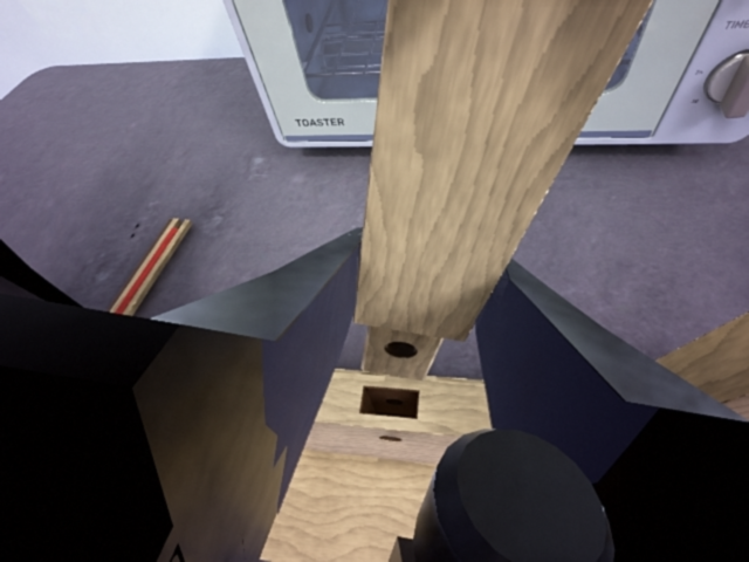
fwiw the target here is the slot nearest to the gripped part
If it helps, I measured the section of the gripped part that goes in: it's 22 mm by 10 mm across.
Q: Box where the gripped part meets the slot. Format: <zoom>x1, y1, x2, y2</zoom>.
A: <zoom>190, 140, 510, 460</zoom>
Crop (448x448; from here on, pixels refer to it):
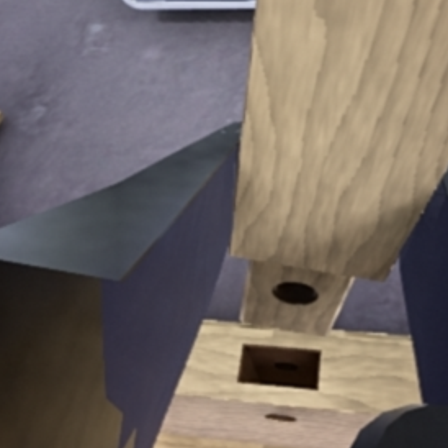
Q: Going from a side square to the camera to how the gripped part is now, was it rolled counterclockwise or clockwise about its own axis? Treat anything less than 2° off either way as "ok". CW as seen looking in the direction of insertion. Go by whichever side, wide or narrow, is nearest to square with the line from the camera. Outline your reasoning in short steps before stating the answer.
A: Across its lower end, its midline runs from (241, 305) to (329, 320)
Square to the camera, that would run from (243, 299) to (328, 326)
So it's rolled about 9° counterclockwise
Answer: counterclockwise
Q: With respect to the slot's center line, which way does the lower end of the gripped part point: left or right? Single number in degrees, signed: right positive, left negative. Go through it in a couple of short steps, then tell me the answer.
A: Lower end at (285, 312)
50 mm back along its center line: (323, 186)
If it were straight, that would be at (259, 202)
The difference has a component of 66.1 px right
At about 5.62 px/mm, that's 66.1 / 5.62 = 11.8 mm
Its upper end leans asin(11.8 / 50) = 14° that way, so its lower end points left
Answer: -14
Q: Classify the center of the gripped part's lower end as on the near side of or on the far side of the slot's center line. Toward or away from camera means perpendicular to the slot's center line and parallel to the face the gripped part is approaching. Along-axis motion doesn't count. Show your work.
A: Lower end at (285, 312), slot at (279, 366)
Gap along the axis ≈ 34.7 mm
Pushed straight in, it lands at (295, 358)
Its miss has a component of 2.7 px to the far side
Scale that way ≈ 3.34 px/mm
Offset = 2.7 / 3.34 = 0.8 mm
Answer: far side
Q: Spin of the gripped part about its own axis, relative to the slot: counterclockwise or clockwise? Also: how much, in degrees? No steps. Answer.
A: 0°
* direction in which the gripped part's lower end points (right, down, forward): [-0.10, 0.61, 0.79]
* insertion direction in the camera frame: [0.13, 0.55, 0.82]
